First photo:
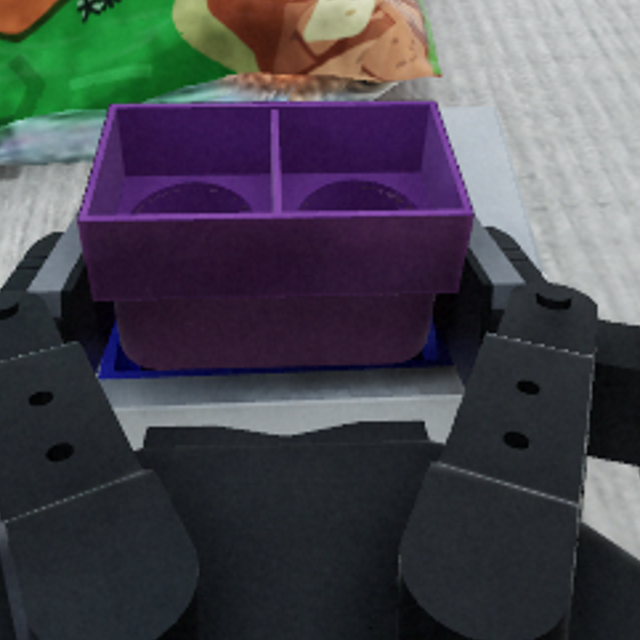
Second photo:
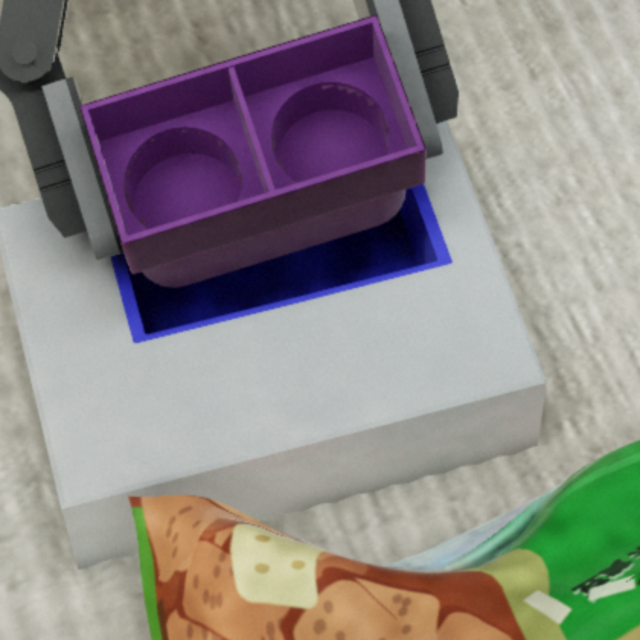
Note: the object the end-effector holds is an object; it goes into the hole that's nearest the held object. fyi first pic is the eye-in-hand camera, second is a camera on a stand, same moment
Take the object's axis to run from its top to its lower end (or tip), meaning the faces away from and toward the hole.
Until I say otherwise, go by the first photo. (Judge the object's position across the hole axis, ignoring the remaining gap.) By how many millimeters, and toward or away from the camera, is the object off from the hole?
6.5 mm toward the camera.

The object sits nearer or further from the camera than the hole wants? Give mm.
Nearer, 6.5 mm.

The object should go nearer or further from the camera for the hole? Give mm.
Further, 6.5 mm.

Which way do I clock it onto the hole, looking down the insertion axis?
Clockwise

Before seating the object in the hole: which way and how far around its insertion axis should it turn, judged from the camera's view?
clockwise 2°

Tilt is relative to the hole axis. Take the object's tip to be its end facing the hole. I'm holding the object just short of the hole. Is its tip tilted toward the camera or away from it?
Toward the camera.

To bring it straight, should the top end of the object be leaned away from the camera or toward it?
Lean it 10 degrees toward the camera.

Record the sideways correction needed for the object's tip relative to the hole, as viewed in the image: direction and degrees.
Right, 5°

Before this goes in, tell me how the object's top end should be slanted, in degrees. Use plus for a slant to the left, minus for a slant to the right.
+5°
